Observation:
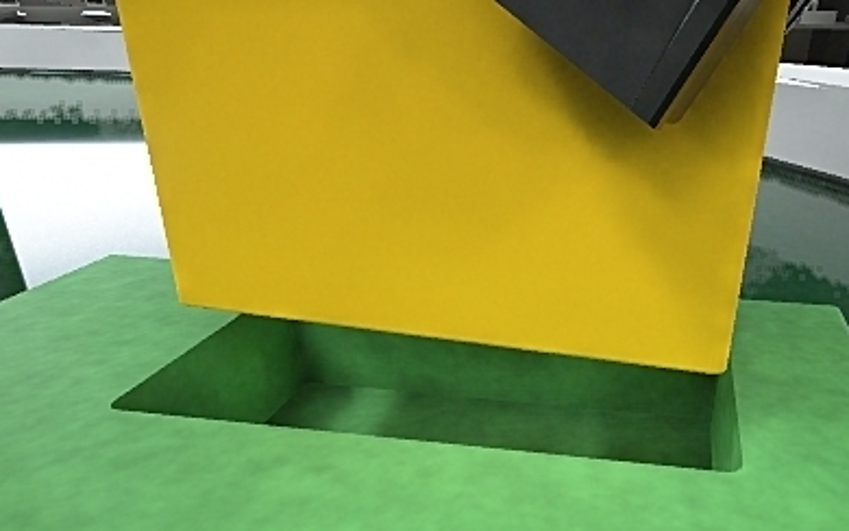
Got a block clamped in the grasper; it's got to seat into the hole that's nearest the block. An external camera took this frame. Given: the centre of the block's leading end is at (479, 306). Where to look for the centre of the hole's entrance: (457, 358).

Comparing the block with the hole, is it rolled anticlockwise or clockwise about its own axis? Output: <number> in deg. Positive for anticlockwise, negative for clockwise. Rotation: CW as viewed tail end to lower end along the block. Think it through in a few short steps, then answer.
Across its lower end, its midline runs from (262, 280) to (726, 335)
Matched to the hole, that would run from (251, 283) to (725, 330)
So it's rolled about 5° clockwise
Answer: -5
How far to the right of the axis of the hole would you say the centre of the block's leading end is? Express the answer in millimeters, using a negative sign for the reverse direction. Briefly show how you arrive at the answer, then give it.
Lower end at (479, 306), hole at (457, 358)
Gap along the axis ≈ 4.4 mm
Pushed straight in, it lands at (481, 336)
Its miss has a component of 25.3 px to the right
Scale that way ≈ 7.81 px/mm
Offset = 25.3 / 7.81 = 3.2 mm
Answer: 3.2
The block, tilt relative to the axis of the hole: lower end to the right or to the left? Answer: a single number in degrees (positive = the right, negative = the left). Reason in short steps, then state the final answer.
Lower end at (479, 306)
30 mm back along its center line: (477, 34)
If it were straight, that would be at (457, 30)
The difference has a component of 21.1 px to the right
At about 9.54 px/mm, that's 21.1 / 9.54 = 2.2 mm
Its tail end leans asin(2.2 / 30) = 4° that way, so its lower end points to the left
Answer: -4
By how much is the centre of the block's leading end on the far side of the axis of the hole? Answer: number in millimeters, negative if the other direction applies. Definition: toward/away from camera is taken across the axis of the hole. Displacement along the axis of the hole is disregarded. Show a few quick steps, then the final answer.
Lower end at (479, 306), hole at (457, 358)
Gap along the axis ≈ 4.4 mm
Pushed straight in, it lands at (481, 336)
Its miss has a component of 19.9 px further from the camera
Scale that way ≈ 3.46 px/mm
Offset = 19.9 / 3.46 = 5.8 mm
Answer: 5.8
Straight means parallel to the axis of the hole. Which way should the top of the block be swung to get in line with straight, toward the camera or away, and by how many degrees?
Toward the camera, 9°
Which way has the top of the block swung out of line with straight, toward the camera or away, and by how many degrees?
Away from the camera, 9°
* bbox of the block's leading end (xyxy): [173, 262, 727, 376]
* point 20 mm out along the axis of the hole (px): (440, 191)
